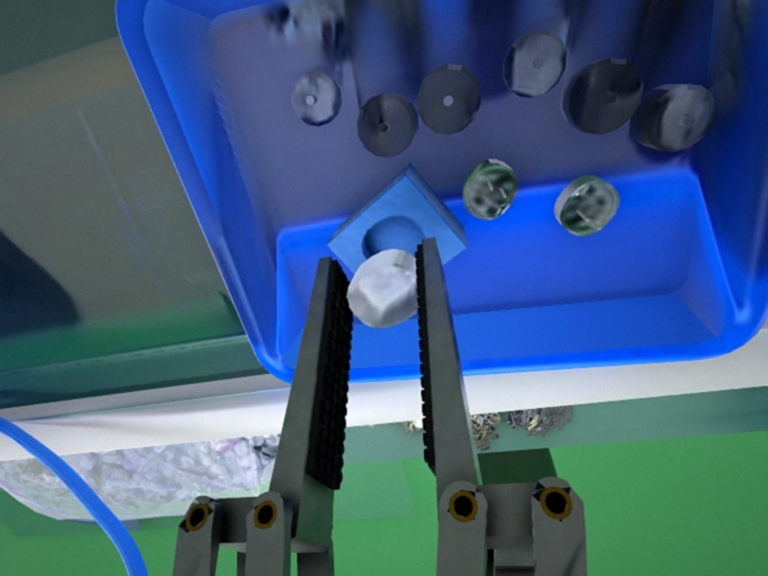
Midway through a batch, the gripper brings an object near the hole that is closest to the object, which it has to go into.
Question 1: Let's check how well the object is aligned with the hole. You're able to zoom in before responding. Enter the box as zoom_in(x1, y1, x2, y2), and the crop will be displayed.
zoom_in(300, 200, 450, 350)
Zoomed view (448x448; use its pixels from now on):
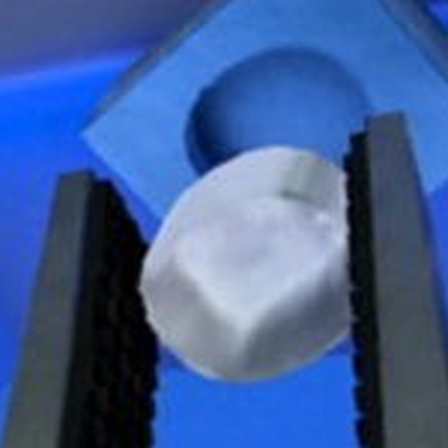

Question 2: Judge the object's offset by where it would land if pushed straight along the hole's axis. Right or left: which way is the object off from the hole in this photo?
It's off to the right.

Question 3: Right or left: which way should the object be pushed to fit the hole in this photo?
It should be pushed to the left.
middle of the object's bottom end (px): [267, 240]
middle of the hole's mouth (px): [278, 134]
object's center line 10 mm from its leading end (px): [257, 274]
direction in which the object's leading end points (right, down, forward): [0.13, -0.43, 0.89]
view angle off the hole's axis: 20°
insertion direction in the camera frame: [0.12, -0.43, 0.90]
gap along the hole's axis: 38 mm
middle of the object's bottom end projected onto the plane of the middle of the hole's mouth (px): [293, 141]
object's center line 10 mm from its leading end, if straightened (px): [258, 274]
